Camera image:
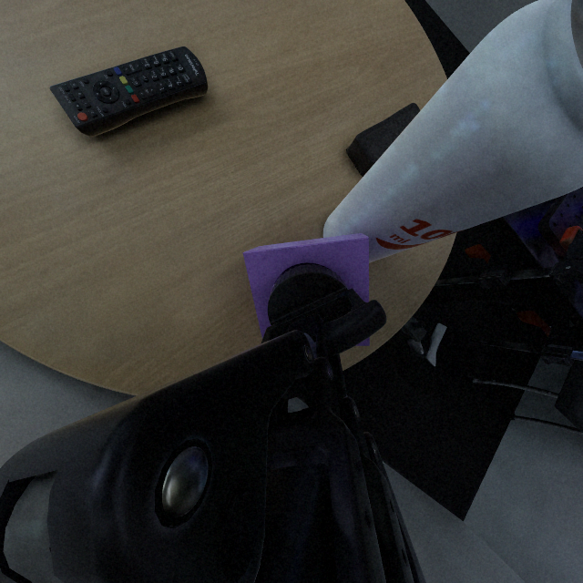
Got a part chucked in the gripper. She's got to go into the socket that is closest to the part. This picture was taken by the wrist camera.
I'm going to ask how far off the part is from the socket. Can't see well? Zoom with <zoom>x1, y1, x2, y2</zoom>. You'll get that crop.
<zoom>240, 220, 380, 360</zoom>
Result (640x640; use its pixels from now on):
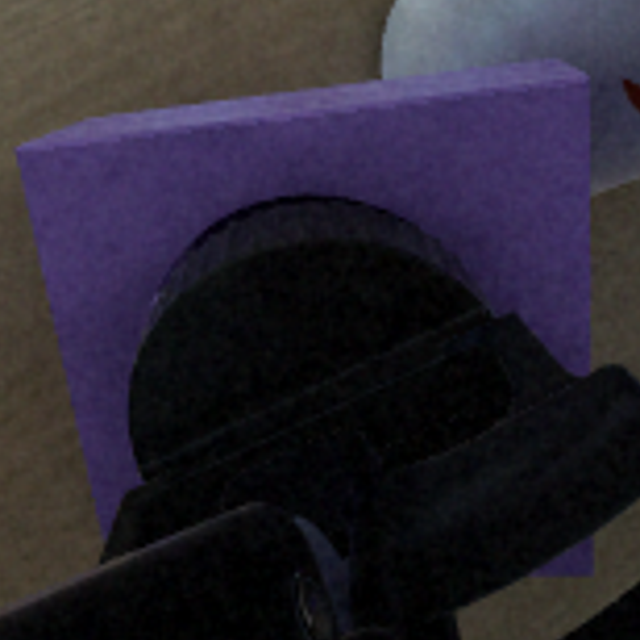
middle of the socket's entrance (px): (313, 367)
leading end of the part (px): (317, 370)
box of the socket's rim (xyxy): [146, 194, 494, 517]
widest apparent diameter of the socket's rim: 350 px
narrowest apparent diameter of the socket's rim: 318 px
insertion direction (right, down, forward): [0.20, -0.36, 0.91]
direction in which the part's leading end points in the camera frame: [0.05, -0.43, 0.90]
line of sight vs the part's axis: 28°
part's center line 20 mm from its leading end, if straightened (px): (304, 417)
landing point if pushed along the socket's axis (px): (320, 358)
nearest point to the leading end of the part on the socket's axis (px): (309, 379)

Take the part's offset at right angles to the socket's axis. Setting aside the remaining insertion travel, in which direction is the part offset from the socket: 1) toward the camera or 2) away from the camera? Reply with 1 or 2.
1

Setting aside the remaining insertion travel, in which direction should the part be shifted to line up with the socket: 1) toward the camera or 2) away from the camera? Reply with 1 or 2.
2

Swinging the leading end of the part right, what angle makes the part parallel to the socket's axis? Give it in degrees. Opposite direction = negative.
9

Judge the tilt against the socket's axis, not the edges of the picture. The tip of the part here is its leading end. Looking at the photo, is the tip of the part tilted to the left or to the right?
To the left.
